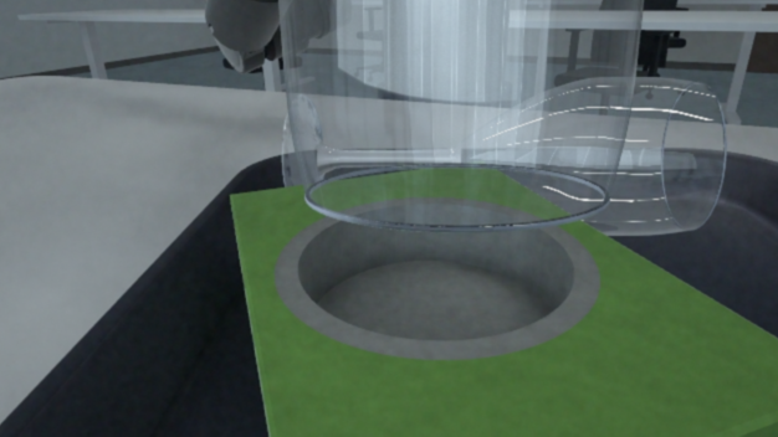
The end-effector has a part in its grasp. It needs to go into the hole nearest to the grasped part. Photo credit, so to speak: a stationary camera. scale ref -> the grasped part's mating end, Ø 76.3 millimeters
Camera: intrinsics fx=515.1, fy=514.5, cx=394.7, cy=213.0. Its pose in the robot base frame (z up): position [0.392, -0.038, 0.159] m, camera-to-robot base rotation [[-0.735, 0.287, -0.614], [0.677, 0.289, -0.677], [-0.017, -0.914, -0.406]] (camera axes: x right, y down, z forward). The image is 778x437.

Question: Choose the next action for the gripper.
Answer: Tilt the part's tail end 9° nearer to the camera, pivoting on its leading end. Move the part 4.7 mm to the left and 17.0 mm further from the camera. Then guide it straight in.

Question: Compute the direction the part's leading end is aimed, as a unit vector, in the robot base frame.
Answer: [0.11, 0.12, -0.99]

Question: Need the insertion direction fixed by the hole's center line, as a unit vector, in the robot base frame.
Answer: [0.00, 0.00, -1.00]

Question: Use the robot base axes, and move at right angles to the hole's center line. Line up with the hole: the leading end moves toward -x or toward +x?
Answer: -x

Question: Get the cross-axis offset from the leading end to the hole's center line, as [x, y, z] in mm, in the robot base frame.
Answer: [-9.5, -14.8, 0.0]

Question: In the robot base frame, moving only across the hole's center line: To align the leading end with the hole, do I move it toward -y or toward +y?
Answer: -y
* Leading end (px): [452, 192]
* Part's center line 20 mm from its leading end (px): [453, 109]
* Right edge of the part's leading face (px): [603, 193]
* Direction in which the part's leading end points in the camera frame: [0.01, 0.97, 0.26]
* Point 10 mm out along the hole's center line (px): [434, 225]
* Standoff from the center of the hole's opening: 27.1 mm
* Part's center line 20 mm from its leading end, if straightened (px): [455, 111]
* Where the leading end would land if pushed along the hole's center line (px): [449, 287]
